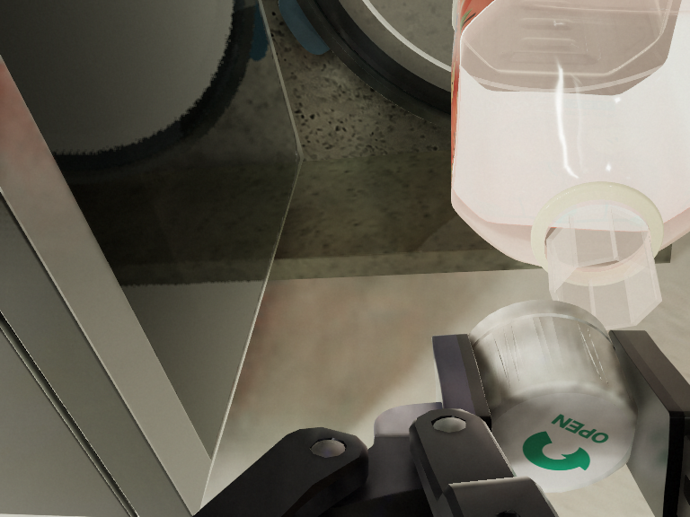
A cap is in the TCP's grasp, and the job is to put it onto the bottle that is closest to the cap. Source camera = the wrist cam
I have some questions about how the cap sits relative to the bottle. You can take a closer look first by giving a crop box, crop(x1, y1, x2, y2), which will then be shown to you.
crop(280, 90, 690, 500)
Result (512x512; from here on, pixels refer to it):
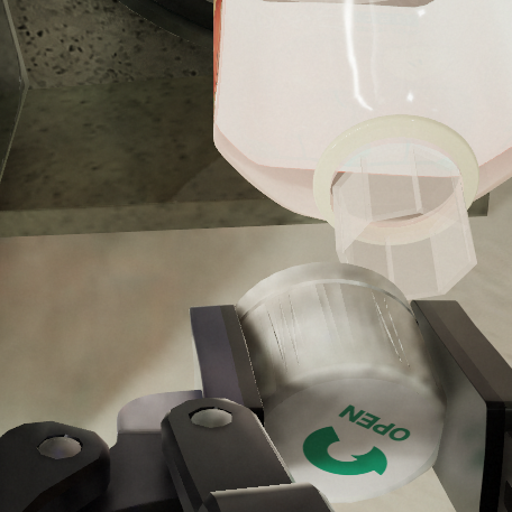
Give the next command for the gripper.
Swing the cap's rear end 8 deg to the left and 6 deg away from the viewer, pivoting on its leading end. Move the cap 16.3 mm to the right and 9.8 mm away from the viewer. Then slide it straight on.
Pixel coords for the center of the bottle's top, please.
[406, 257]
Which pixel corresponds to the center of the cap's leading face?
[315, 334]
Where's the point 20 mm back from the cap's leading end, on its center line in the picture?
[338, 425]
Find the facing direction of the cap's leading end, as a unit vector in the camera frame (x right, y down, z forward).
[0.02, -0.58, 0.81]
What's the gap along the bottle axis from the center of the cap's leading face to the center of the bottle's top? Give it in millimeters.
26.0 mm
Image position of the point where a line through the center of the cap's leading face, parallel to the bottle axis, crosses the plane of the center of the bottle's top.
[312, 225]
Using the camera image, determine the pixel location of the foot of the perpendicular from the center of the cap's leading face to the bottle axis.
[420, 368]
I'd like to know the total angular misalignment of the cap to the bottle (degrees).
10 deg
